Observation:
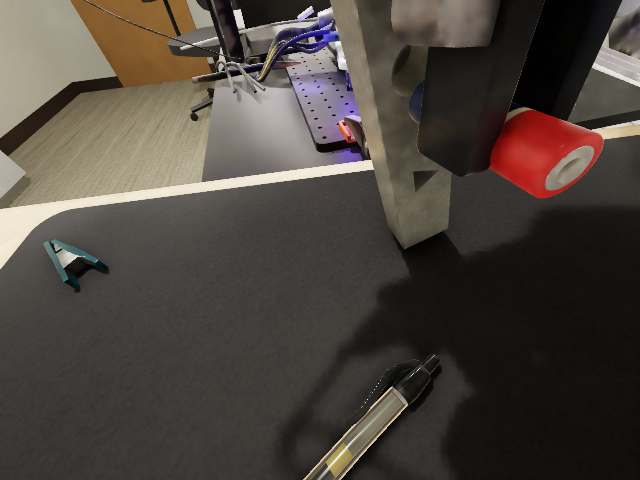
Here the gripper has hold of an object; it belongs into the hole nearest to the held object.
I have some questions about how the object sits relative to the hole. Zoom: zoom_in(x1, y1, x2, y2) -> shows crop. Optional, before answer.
zoom_in(330, 0, 540, 210)
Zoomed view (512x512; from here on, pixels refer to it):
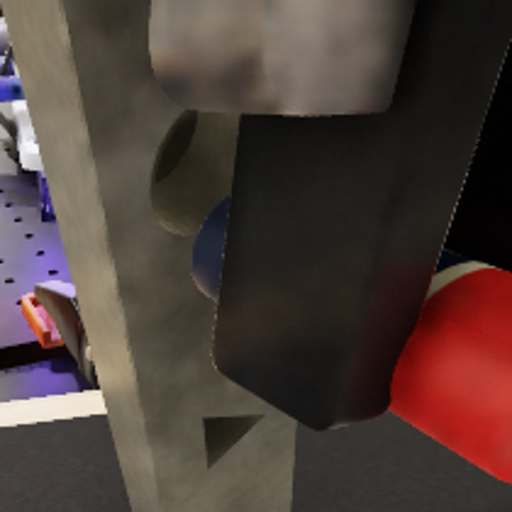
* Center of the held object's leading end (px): [235, 242]
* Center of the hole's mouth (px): [209, 166]
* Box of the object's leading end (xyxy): [188, 183, 282, 296]
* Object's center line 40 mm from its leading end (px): [482, 364]
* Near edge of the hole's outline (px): [165, 135]
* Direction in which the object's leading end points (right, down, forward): [-0.28, -0.66, 0.70]
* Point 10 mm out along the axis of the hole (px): [248, 190]
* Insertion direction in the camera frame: [-0.30, -0.73, 0.62]

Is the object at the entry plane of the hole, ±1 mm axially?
No
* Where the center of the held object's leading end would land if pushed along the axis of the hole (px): [188, 209]

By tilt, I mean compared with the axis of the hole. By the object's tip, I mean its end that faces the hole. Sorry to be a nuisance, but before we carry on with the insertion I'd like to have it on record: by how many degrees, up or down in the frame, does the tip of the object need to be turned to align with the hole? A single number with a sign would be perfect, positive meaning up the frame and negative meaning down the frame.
+5°

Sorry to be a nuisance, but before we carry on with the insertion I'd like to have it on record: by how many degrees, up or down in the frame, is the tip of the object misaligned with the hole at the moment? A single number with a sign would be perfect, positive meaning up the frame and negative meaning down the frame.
-5°

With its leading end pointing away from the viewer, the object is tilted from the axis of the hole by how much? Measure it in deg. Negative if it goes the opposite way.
4

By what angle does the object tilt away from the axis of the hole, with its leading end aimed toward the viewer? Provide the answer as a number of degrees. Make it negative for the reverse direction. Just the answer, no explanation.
-4

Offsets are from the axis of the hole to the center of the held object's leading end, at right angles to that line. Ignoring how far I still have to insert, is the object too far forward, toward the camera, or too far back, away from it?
It's too far back.

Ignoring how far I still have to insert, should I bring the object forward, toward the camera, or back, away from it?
I should bring it forward.
